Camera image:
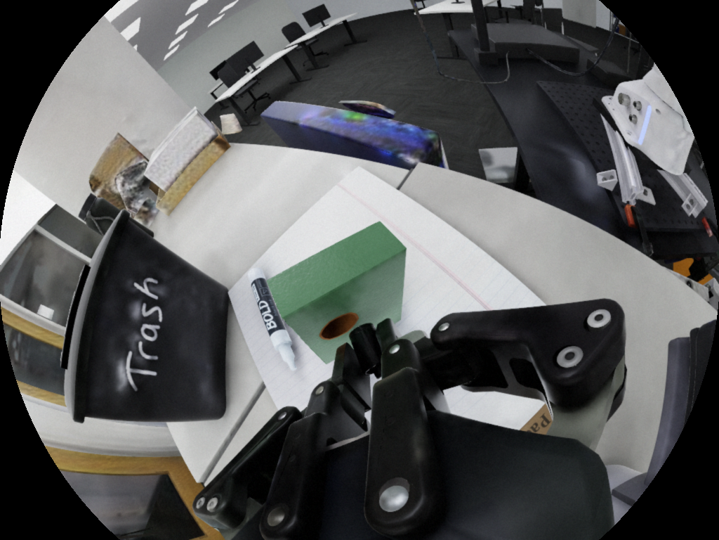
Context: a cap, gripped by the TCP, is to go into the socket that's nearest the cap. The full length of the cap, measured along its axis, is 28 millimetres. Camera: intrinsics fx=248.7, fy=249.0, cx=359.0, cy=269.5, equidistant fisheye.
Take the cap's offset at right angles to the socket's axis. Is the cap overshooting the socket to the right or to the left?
right
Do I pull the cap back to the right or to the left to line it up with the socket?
left
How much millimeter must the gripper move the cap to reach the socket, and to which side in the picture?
9.0 mm to the left
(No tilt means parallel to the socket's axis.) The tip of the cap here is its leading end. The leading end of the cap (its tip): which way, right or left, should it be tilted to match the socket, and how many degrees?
Left, 5°
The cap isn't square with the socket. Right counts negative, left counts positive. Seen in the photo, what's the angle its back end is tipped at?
5°
